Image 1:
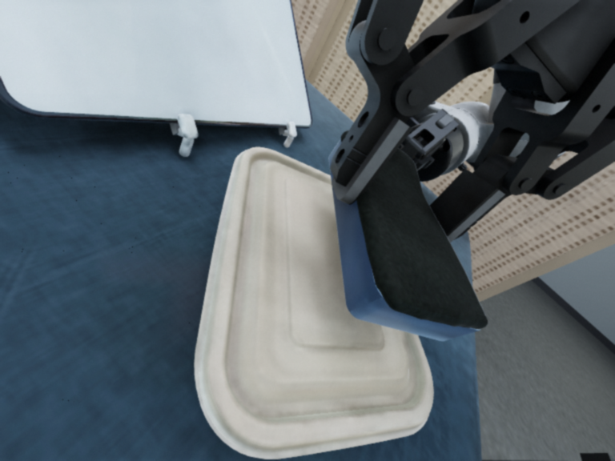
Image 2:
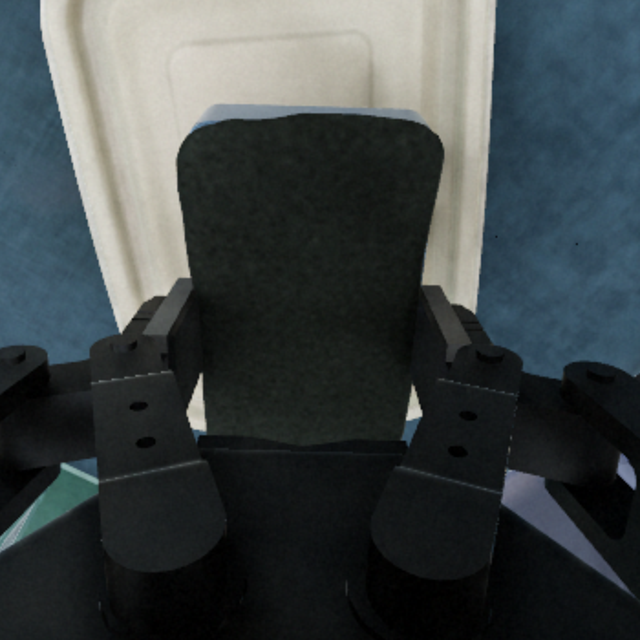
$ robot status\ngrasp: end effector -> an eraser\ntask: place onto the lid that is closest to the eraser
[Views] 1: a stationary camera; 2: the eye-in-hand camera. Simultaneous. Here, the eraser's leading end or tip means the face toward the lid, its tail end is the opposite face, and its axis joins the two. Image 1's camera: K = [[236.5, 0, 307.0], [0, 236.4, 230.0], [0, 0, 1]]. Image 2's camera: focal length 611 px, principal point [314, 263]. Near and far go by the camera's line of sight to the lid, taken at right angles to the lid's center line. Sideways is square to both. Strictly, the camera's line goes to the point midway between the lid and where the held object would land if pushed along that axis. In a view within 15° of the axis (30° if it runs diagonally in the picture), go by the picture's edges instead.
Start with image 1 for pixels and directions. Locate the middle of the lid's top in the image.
[328, 247]
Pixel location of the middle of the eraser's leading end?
[374, 229]
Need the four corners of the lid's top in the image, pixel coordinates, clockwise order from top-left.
[284, 174], [346, 199], [390, 351], [290, 343]
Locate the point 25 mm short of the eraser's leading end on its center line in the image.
[411, 197]
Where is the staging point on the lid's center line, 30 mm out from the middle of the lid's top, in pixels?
[359, 216]
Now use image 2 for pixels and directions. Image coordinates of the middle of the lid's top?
[283, 229]
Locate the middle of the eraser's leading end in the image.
[308, 298]
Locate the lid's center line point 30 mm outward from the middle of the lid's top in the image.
[276, 278]
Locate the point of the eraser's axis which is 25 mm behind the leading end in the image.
[307, 355]
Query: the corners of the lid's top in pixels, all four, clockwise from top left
[160, 43], [371, 30], [376, 369], [219, 375]
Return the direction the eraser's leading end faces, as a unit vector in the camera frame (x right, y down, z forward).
[0.00, -0.50, 0.87]
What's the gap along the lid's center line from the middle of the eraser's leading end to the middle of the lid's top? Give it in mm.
31 mm
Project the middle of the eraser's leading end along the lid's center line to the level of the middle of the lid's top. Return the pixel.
[311, 246]
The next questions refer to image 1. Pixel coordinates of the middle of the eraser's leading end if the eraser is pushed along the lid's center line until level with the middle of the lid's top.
[341, 259]
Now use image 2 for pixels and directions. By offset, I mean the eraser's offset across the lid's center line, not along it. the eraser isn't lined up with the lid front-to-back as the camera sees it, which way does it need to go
forward, toward the camera
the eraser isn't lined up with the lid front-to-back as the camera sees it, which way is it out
back, away from the camera
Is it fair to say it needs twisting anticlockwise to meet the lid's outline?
Yes
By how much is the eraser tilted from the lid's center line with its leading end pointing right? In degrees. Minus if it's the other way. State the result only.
-1
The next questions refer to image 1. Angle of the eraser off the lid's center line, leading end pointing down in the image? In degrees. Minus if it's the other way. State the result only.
-1
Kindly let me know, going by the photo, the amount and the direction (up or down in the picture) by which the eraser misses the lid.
Down, 11 mm
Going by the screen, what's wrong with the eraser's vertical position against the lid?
It's low
